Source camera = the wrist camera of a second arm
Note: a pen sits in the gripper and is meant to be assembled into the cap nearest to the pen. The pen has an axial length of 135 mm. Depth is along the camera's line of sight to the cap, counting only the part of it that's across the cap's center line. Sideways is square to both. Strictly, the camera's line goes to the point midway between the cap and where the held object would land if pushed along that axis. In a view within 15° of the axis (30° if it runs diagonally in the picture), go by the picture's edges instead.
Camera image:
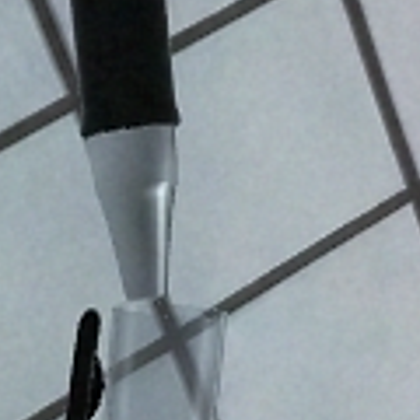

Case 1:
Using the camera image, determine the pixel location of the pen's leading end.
x=146, y=300
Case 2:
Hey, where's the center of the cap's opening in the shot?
x=169, y=309
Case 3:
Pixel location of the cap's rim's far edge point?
x=169, y=304
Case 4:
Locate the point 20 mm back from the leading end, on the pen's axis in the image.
x=125, y=80
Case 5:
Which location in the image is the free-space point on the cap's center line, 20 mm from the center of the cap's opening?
x=190, y=82
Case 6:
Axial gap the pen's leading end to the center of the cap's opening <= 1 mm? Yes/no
Yes
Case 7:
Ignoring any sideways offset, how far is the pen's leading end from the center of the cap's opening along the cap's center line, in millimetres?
0.6 mm
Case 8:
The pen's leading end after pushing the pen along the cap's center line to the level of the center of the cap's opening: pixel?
x=146, y=306
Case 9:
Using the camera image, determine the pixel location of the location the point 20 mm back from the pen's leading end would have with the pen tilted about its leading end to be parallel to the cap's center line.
x=167, y=75
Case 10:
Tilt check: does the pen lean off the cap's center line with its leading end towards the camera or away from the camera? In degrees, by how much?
Towards, 5 degrees
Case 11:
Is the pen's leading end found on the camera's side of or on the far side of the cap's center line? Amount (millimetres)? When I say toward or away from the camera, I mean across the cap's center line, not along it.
Can't tell exactly from this view: probably between 7.0 mm to the camera's side and 5.0 mm to the far side. I'd look again from closer, or from another side.
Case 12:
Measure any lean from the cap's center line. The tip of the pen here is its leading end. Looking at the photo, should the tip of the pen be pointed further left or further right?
It should be pointed further left.
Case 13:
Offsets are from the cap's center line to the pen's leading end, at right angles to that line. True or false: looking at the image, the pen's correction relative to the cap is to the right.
True
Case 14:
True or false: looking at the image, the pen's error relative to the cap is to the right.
False
